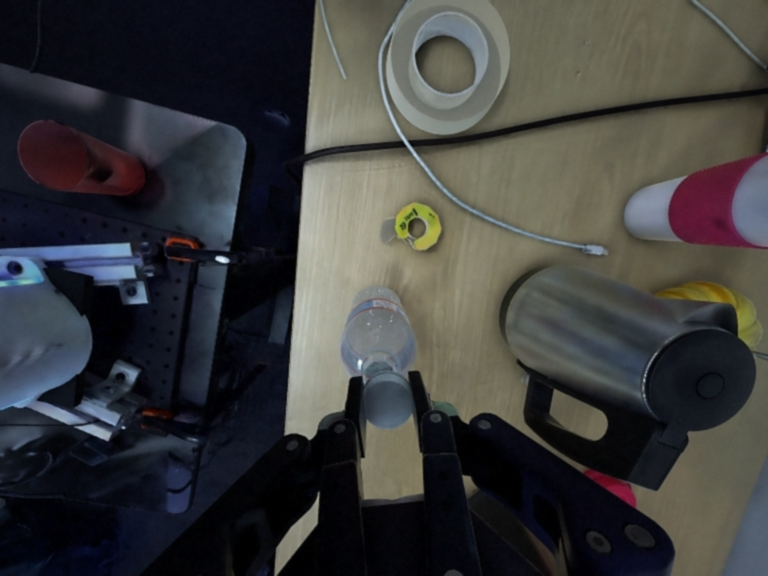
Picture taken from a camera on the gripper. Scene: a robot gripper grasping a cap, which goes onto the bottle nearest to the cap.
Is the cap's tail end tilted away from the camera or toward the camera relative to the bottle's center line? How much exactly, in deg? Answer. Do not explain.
Toward, 6 deg

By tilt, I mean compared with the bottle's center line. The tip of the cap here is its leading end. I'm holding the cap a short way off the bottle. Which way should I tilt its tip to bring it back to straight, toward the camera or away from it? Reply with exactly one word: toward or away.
toward

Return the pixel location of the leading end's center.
(387, 395)

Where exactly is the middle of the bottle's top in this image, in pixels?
(379, 375)

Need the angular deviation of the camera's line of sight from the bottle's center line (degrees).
27 deg

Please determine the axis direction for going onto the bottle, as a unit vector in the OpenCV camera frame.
[-0.04, -0.17, 0.99]

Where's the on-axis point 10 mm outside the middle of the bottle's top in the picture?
(379, 382)

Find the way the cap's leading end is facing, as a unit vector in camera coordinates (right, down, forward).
[-0.01, -0.07, 1.00]

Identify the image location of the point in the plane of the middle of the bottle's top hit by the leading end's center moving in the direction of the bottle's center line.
(385, 373)
